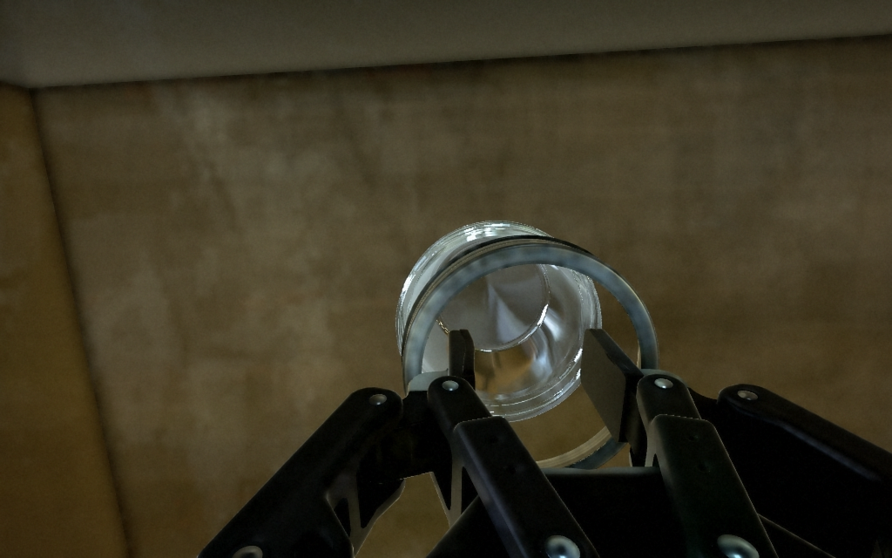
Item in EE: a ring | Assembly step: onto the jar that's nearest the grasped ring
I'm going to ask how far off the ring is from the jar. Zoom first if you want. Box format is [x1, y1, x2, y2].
[280, 120, 660, 500]
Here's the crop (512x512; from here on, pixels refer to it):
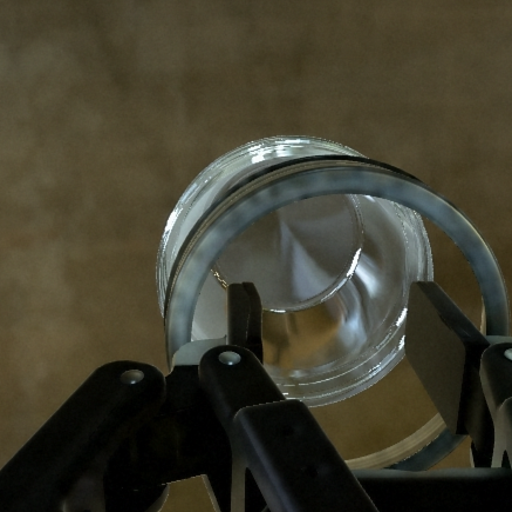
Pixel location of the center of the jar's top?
(295, 283)
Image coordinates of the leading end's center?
(326, 317)
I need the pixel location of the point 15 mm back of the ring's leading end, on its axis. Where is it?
(337, 338)
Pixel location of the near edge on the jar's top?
(253, 152)
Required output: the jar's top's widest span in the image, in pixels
276 px
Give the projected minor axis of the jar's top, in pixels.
261 px
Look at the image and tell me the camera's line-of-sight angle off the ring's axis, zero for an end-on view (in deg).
22 degrees
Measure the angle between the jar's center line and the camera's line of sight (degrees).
19 degrees
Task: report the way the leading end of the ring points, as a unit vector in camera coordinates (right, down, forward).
[-0.02, -0.18, 0.98]
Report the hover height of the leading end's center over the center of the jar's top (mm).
20.3 mm
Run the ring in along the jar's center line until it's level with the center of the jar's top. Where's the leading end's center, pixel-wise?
(317, 293)
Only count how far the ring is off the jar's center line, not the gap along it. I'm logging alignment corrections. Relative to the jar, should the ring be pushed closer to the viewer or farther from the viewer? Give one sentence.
It should be pushed closer to the viewer.
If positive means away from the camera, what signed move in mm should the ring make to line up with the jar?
-5.0 mm
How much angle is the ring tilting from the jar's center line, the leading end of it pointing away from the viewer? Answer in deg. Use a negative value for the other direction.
0
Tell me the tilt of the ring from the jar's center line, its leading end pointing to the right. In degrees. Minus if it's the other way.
-3
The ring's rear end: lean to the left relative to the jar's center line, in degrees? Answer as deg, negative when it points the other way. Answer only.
-3
